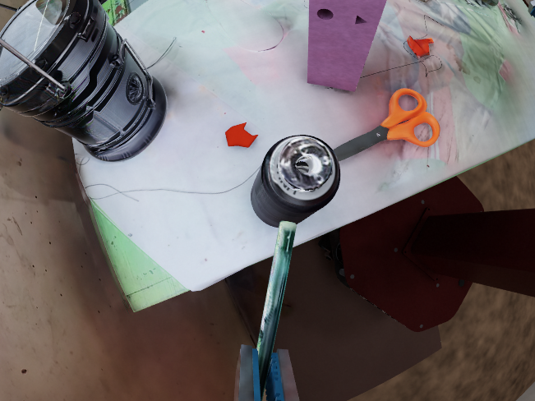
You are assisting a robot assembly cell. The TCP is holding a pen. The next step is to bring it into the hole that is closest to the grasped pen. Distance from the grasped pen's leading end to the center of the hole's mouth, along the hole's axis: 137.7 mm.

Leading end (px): [288, 221]
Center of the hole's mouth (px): [325, 14]
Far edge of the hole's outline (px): [324, 19]
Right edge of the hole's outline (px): [333, 15]
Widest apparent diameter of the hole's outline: 16 px
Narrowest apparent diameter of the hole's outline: 11 px
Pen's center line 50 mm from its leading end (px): [270, 317]
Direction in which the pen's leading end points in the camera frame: [0.18, -0.98, -0.01]
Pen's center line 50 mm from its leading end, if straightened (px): [269, 317]
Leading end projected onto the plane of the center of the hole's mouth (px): [325, 17]
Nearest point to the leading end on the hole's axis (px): [287, 221]
